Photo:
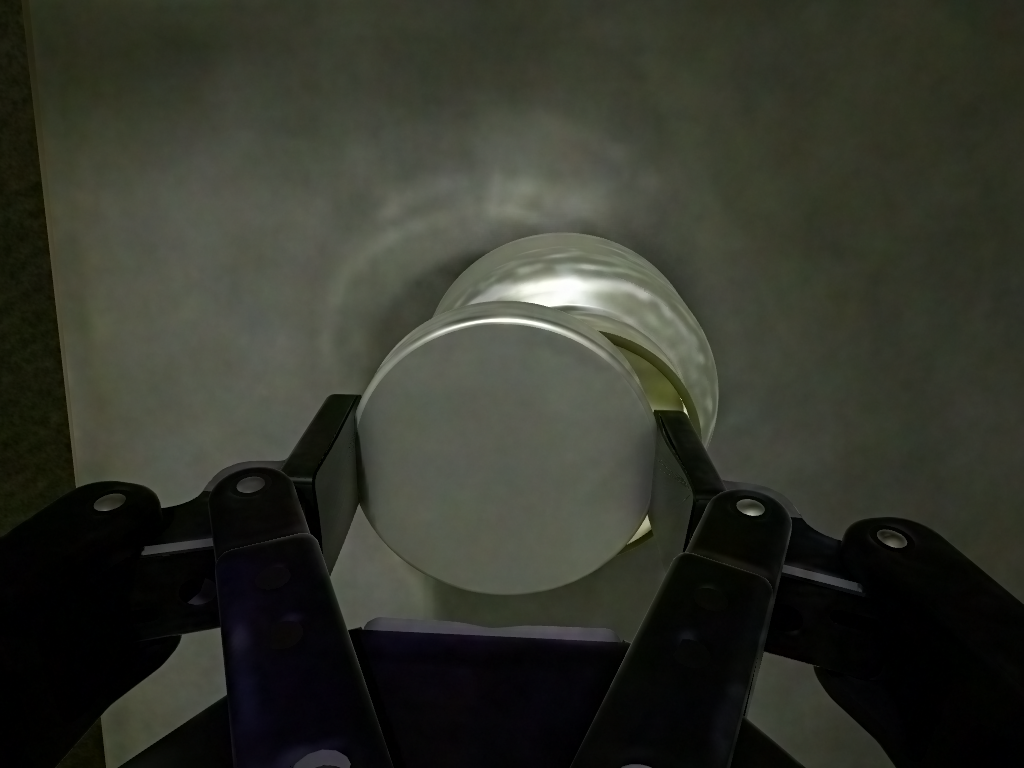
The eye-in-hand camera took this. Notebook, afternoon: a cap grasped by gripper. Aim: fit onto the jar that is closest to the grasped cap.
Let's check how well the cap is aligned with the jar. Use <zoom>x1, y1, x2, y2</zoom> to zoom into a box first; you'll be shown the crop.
<zoom>190, 168, 790, 768</zoom>
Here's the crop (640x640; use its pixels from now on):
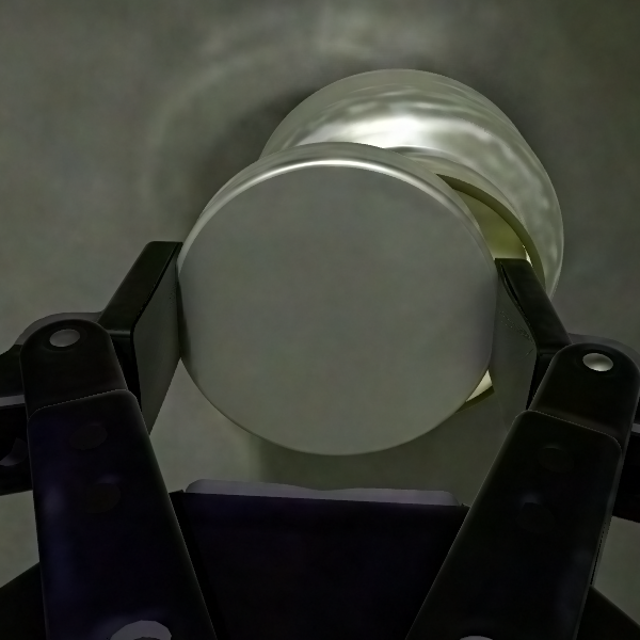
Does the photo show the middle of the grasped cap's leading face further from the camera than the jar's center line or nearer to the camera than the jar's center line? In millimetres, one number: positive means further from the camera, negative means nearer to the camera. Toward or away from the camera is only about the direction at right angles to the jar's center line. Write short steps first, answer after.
Leading end at (337, 291), jar at (404, 307)
Gap along the axis ≈ 0.9 mm
Pushed straight on, it lands at (337, 289)
Its miss has a component of 19.5 px nearer to the camera
Scale that way ≈ 4.26 px/mm
Offset = 19.5 / 4.26 = 4.6 mm
Answer: -4.6
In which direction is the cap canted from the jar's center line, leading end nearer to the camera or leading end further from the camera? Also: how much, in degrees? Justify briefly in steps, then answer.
If it were straight, the cap would be seen about 27° from end-on
It's seen about 26° from end-on
Its back end leans 27 - 26 = 1° nearer to the camera, so its leading end points further from the camera
Answer: 1° further
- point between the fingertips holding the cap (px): (337, 277)
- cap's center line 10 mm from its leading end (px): (335, 313)
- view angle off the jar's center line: 28°
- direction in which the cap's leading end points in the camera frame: [0.02, -0.36, 0.93]
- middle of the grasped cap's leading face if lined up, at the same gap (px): (404, 309)
